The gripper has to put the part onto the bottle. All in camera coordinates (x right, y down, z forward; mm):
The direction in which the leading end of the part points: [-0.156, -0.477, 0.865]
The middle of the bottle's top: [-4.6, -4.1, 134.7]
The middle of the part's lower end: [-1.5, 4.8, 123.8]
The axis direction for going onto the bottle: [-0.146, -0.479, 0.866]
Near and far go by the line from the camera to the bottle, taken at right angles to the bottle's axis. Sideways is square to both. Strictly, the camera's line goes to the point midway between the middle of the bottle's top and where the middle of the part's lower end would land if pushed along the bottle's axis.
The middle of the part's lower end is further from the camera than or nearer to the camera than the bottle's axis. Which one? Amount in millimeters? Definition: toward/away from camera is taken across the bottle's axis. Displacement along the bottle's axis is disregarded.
3 mm further
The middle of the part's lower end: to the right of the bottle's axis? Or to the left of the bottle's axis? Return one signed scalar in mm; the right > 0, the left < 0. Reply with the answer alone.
0
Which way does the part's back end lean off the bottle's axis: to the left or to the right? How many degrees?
1 degree right
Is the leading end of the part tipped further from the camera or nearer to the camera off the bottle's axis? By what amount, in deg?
0 degrees
